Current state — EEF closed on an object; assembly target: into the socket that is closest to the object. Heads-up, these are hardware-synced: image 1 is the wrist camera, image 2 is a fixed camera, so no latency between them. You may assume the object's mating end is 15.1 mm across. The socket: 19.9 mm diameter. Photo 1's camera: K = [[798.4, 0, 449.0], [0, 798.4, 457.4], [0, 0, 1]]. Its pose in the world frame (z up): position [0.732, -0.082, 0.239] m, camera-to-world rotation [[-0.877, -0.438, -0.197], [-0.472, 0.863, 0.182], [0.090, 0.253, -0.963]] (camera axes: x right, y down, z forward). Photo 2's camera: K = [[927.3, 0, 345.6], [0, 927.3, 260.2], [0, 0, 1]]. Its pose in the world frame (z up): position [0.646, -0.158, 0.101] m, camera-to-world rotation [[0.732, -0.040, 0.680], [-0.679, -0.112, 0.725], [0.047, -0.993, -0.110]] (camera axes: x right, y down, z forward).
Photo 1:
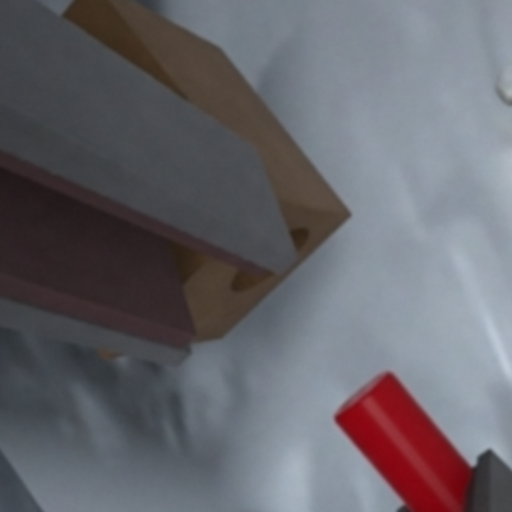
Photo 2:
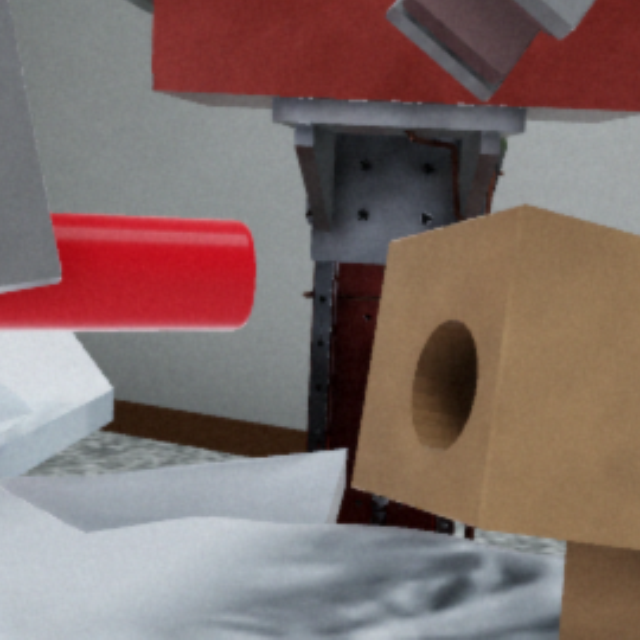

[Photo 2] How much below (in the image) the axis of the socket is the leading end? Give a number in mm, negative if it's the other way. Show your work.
Leading end at (243, 275), socket at (442, 385)
Gap along the axis ≈ 33.2 mm
Pushed straight in, it lands at (454, 320)
Its miss has a component of 65.4 px up in the image
Scale that way ≈ 6.72 px/mm
Offset = 65.4 / 6.72 = 9.7 mm
Answer: -9.7
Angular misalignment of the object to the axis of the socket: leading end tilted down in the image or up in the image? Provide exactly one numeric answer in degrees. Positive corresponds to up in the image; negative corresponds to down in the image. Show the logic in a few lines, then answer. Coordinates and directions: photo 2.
Leading end at (243, 275)
20 mm back along its center line: (92, 272)
If it were straight, that would be at (96, 243)
The difference has a component of 29.3 px down in the image
At about 7.72 px/mm, that's 29.3 / 7.72 = 3.8 mm
Its tail end leans asin(3.8 / 20) = 11° that way, so its leading end points up in the image
Answer: 11
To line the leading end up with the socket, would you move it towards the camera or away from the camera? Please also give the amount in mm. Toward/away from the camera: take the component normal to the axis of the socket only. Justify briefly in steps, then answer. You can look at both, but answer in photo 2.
Photo 2: leading end at (243, 275), socket at (442, 385)
Photo 1: leading end at (360, 392), socket at (270, 260)
Let g be the gap along the axis, d the offset away from photo 2's camera, and s the offset downward in photo 2
s ≈ -9.7 mm
In photo 2 it looks 29.3 mm out along the axis: 0.88 g + 0.47 d + 0.02 s = 29.3
In photo 1 it looks -2.4 mm across the axis (right is positive): -0.97 d + 0.23 s = -2.4
Solving: g = 33.4 mm, d = 0.2 mm
Answer: 0.2 mm towards
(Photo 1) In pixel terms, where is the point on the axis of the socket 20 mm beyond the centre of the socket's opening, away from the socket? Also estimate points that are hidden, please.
(332, 337)
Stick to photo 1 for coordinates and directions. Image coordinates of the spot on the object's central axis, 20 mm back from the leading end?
(425, 469)
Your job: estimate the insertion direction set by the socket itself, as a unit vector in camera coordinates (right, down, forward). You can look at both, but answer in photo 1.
[-0.62, -0.78, -0.05]
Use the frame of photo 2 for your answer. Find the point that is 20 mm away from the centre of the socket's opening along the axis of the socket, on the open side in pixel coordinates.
(318, 361)
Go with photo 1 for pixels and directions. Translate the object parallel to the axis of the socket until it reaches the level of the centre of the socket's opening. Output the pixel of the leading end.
(251, 257)
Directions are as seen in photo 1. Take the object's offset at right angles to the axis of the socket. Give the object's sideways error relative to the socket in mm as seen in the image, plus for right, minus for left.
-2.5 mm
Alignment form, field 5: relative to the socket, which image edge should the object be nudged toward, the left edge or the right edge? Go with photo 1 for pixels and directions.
Right edge
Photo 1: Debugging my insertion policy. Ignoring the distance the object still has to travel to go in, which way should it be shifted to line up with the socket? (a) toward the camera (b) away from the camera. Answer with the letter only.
b
